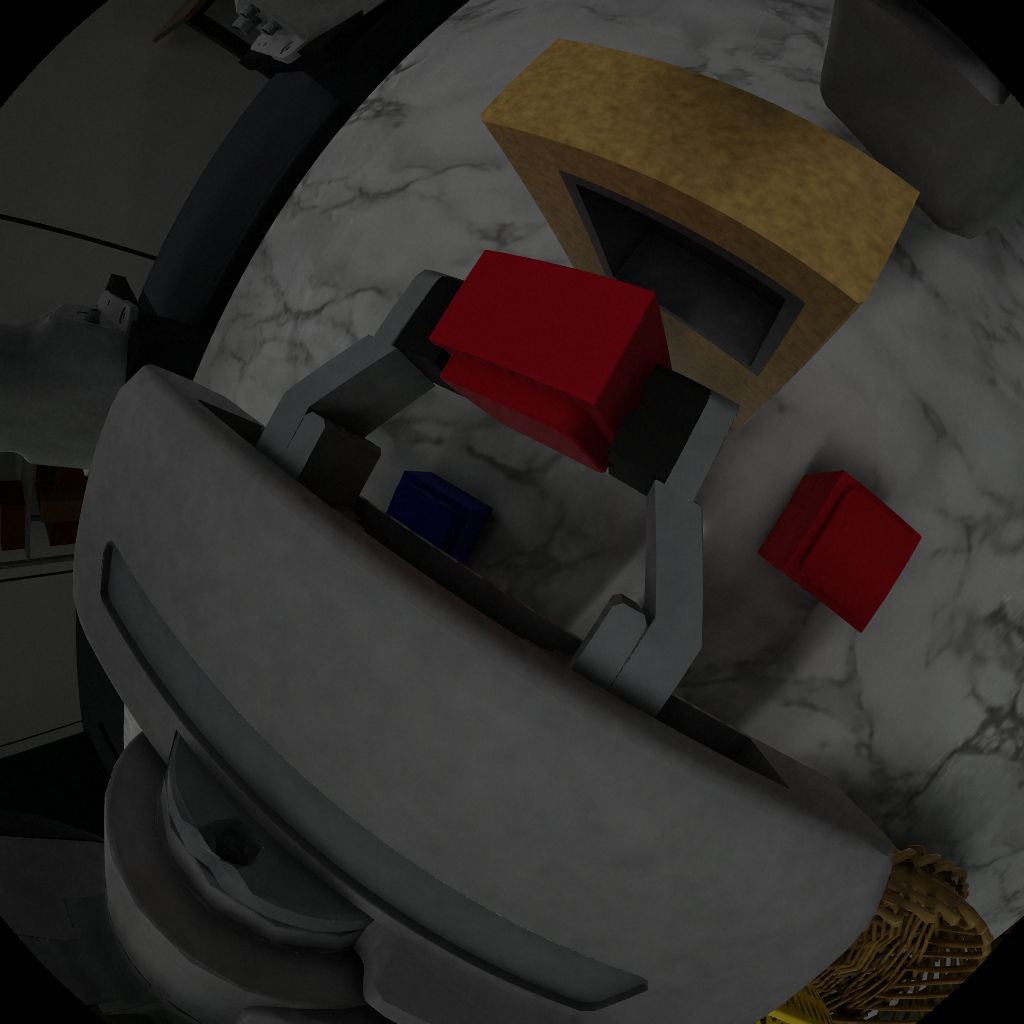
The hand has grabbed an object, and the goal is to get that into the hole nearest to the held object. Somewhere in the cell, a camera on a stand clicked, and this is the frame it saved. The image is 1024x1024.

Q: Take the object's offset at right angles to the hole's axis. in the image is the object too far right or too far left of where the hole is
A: too far left
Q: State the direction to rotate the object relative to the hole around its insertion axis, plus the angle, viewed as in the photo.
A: clockwise, 8.7°
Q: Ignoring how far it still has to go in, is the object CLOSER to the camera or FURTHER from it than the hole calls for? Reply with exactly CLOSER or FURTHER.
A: FURTHER
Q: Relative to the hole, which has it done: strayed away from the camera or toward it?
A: away
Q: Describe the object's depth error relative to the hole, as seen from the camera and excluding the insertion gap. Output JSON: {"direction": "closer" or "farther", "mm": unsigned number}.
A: {"direction": "farther", "mm": 8.1}
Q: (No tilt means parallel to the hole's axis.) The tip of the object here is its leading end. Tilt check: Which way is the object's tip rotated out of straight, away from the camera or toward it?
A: The tip is rotated 11.5° away from the camera.
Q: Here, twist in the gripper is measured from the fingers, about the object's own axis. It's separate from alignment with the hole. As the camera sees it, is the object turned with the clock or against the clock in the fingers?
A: against
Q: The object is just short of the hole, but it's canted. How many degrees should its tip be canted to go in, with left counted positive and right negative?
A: -6.7°
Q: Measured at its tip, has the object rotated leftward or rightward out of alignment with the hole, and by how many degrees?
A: Leftward, 6.7°
